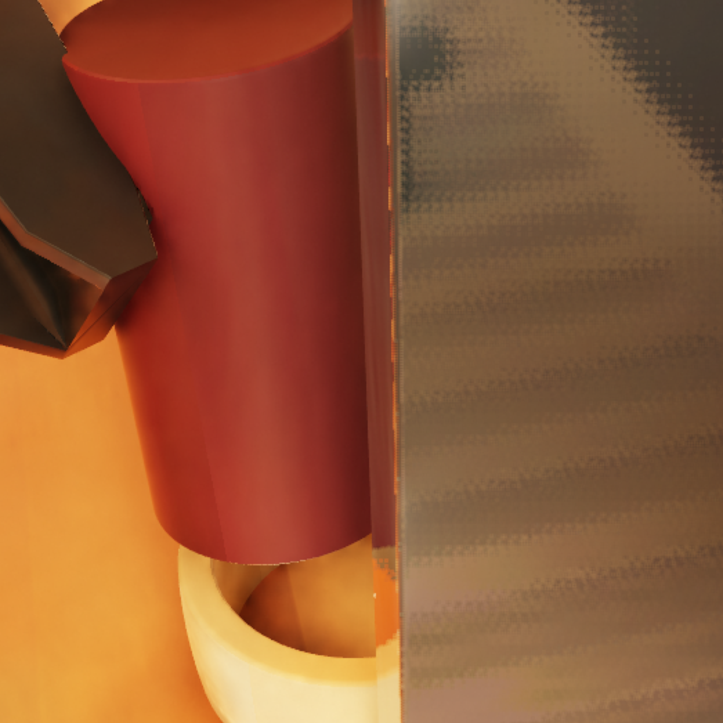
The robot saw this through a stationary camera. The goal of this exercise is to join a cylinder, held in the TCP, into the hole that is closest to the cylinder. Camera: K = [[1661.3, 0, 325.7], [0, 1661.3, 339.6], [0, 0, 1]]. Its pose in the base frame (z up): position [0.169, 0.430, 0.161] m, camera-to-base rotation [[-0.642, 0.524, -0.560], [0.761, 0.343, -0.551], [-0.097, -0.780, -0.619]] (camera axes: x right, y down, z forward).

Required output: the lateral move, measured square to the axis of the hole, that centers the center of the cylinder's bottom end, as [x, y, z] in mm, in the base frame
[-5.6, 5.2, 0.0]
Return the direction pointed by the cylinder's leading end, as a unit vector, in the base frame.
[0.08, 0.09, -0.99]
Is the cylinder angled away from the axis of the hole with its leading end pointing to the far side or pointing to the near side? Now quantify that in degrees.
7 degrees to the near side
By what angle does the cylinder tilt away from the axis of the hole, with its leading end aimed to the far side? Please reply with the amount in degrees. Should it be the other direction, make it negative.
-7
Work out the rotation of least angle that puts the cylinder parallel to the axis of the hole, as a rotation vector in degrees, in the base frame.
[-5, 5, 0]
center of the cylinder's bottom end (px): (282, 483)
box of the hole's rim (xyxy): [212, 435, 517, 655]
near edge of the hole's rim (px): (382, 654)
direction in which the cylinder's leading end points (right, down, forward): [0.12, 0.85, 0.52]
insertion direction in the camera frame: [0.10, 0.78, 0.62]
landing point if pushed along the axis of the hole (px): (293, 548)
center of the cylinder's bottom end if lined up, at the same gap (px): (356, 471)
